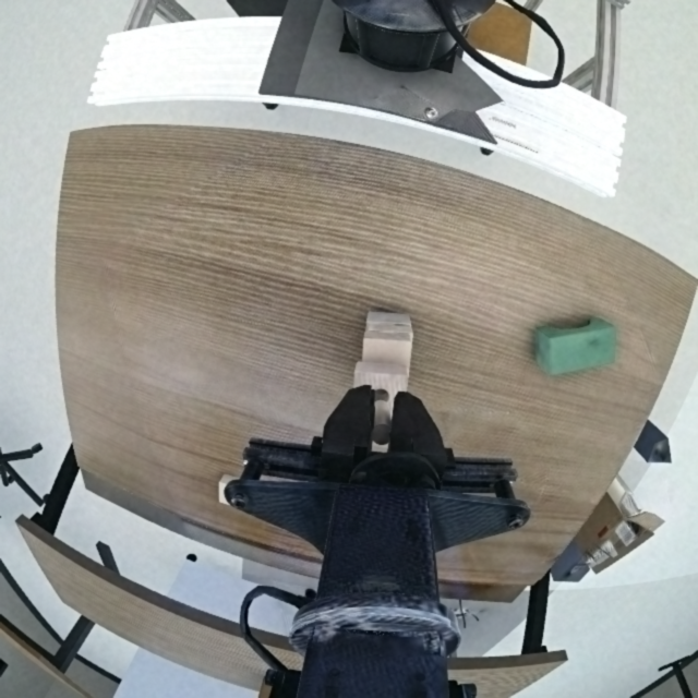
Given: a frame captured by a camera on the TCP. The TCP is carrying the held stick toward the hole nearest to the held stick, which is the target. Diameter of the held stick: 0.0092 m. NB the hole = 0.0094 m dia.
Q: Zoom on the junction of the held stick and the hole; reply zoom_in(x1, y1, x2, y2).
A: zoom_in(320, 350, 430, 460)
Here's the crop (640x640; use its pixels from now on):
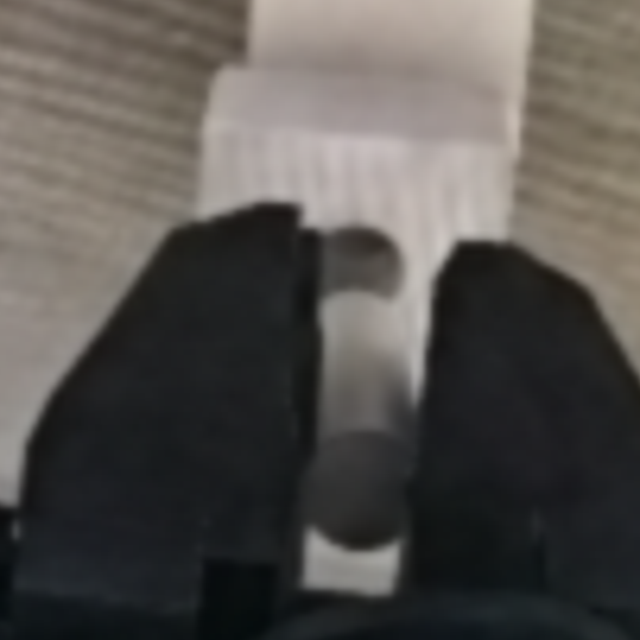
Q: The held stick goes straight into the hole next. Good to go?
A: No. Tilt the held stick's back end 15 deg away from the viewer, pivoting on its leading end. Then slide it straight in.
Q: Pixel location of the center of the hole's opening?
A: (354,272)
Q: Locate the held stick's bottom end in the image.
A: (354,337)
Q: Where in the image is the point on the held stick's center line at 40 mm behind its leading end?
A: (361,460)
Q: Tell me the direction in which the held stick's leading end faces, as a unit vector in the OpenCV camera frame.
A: [0.07, -0.07, 1.00]
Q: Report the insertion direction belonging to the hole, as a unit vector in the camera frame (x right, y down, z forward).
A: [0.10, -0.33, 0.94]
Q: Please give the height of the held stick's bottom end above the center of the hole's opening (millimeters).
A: 13.1 mm
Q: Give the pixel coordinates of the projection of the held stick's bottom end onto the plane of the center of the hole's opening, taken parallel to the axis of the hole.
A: (357,273)
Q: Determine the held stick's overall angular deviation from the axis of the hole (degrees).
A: 15 deg
